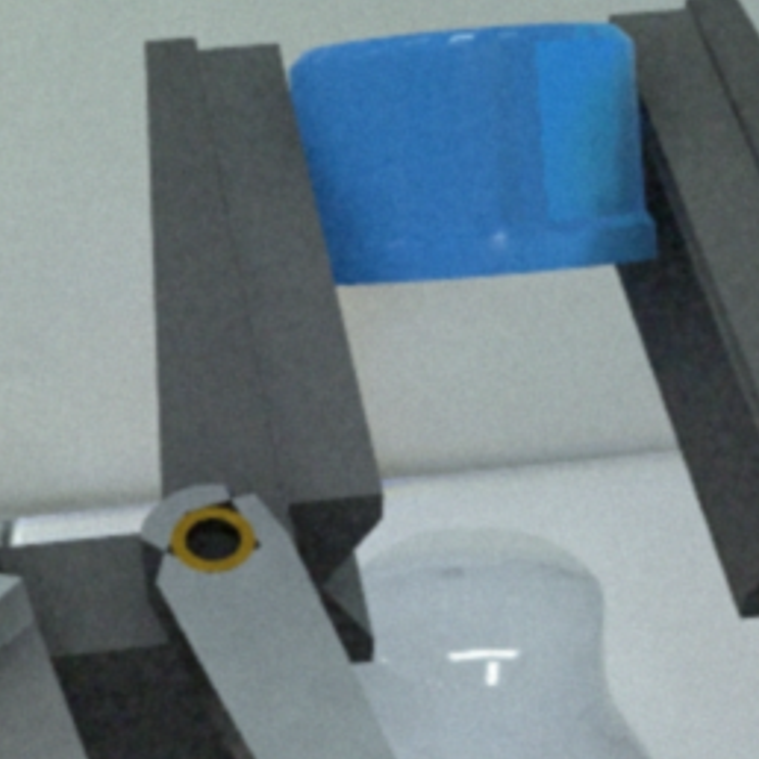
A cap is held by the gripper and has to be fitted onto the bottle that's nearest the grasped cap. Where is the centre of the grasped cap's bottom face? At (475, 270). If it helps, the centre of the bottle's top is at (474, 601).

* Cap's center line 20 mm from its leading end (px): (459, 49)
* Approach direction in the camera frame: [0.05, 0.85, 0.53]
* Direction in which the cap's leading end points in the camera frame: [0.08, 0.99, 0.08]
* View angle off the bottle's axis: 53°
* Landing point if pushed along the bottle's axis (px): (478, 611)
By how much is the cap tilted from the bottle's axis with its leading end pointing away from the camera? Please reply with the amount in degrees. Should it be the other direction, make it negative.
-27
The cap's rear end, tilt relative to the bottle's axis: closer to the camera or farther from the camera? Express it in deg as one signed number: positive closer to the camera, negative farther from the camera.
-27
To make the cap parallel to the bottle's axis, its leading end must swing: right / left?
Left
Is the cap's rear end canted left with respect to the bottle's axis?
Yes
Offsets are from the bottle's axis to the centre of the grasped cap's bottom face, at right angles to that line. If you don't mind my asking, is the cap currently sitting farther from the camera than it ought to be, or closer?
closer
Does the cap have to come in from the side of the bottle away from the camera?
No
